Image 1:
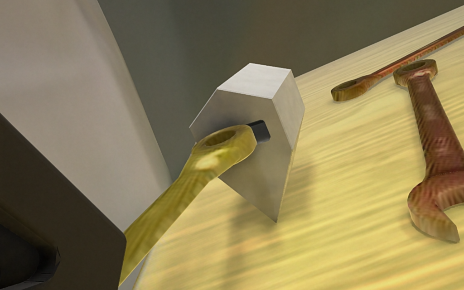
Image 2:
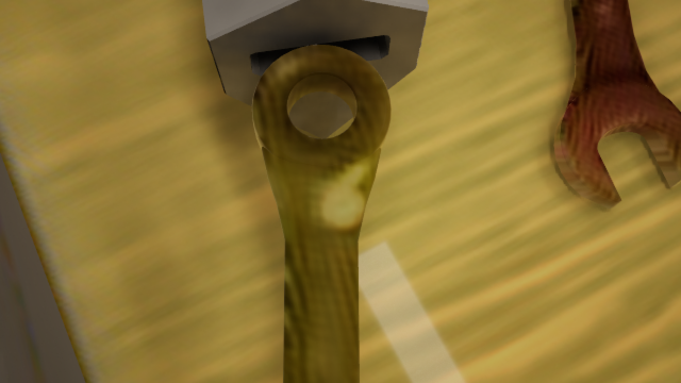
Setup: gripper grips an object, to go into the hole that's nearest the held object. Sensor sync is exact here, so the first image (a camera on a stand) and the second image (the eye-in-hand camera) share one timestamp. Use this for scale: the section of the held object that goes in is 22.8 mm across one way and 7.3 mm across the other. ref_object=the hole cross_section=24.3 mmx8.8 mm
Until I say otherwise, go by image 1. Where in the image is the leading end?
[236, 133]
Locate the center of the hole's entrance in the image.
[238, 138]
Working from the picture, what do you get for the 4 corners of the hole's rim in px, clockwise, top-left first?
[207, 137], [263, 118], [272, 139], [216, 156]
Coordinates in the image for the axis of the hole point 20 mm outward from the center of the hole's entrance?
[222, 161]
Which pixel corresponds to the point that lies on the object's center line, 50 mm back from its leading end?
[161, 214]
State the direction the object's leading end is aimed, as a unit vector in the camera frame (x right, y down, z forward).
[0.40, -0.45, 0.80]
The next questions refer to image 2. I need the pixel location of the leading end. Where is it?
[321, 51]
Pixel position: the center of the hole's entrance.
[320, 56]
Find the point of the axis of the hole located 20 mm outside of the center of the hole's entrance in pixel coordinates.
[337, 163]
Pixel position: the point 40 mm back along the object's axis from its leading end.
[322, 284]
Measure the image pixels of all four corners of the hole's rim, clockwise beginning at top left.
[247, 53], [391, 34], [388, 58], [253, 76]
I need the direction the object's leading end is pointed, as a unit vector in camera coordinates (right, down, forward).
[-0.01, -0.96, 0.29]
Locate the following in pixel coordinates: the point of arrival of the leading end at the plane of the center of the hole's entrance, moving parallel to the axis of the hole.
[320, 49]
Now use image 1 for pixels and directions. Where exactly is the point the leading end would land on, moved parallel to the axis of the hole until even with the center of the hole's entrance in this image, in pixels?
[236, 133]
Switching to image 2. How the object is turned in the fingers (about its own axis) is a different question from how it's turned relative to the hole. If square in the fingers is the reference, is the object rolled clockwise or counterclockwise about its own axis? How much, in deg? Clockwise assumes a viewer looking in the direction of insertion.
clockwise, 1 degree
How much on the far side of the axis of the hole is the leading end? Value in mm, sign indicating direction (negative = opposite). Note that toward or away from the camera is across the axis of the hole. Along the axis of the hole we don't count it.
-2.2
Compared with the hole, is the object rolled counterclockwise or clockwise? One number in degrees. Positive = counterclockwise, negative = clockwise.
-3
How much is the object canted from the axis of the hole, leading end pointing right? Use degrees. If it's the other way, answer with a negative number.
8
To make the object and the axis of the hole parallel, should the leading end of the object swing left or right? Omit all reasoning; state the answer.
left
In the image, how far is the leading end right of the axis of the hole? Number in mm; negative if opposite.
0.3
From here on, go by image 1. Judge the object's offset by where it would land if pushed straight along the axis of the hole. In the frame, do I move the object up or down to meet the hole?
down
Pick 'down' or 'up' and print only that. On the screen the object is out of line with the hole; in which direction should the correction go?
down
